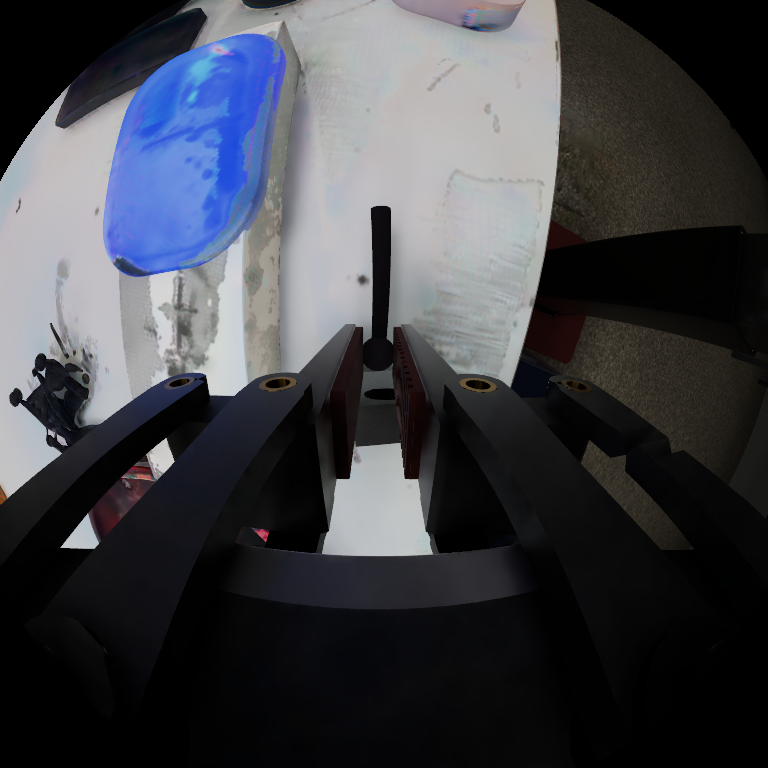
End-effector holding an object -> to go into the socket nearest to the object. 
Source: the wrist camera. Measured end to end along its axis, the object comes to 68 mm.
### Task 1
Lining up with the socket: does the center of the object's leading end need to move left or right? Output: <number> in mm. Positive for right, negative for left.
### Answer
3.5
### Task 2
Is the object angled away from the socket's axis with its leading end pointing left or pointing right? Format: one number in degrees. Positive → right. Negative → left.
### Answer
-1
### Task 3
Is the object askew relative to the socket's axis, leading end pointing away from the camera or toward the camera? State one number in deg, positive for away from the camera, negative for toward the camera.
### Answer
1
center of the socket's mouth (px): (386, 393)
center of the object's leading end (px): (378, 371)
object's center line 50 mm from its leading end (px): (378, 249)
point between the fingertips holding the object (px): (378, 352)
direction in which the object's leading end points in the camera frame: [-0.01, 0.95, 0.31]
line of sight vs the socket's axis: 71 degrees
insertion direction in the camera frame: [0.01, 0.96, 0.29]
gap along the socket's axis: 9.5 mm
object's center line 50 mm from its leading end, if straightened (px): (376, 249)
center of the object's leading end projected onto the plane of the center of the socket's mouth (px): (378, 392)
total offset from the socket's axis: 3.9 mm
